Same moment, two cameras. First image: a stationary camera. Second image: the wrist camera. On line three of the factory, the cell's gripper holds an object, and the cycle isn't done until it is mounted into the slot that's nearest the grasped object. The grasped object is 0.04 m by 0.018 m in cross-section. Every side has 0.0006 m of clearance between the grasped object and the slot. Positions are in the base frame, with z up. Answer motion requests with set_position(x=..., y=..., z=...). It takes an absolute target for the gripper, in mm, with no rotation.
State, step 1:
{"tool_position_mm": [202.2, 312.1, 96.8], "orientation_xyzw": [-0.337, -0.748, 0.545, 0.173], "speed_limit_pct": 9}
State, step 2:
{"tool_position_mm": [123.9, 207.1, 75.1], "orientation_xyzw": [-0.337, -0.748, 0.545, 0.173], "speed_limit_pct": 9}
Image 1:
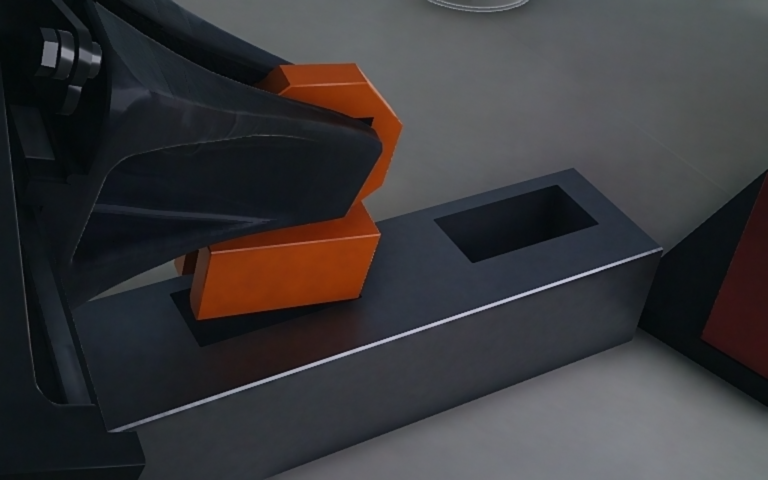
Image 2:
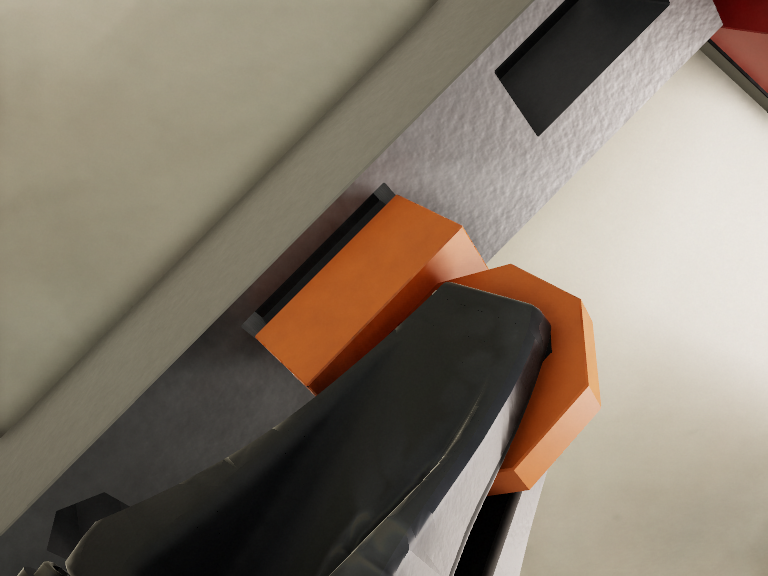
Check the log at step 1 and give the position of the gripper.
[202.2, 312.1, 96.8]
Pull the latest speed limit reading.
9%
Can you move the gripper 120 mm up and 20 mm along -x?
set_position(x=103.9, y=207.1, z=195.1)
